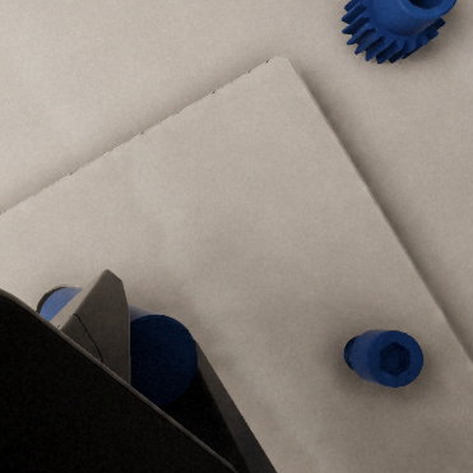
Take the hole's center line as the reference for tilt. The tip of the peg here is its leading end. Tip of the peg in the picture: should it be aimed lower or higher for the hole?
lower
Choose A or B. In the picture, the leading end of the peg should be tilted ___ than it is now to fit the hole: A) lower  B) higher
A
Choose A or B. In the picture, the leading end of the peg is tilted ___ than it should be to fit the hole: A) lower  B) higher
B
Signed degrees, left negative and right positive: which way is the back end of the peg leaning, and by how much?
+13°
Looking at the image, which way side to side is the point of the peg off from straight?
Left
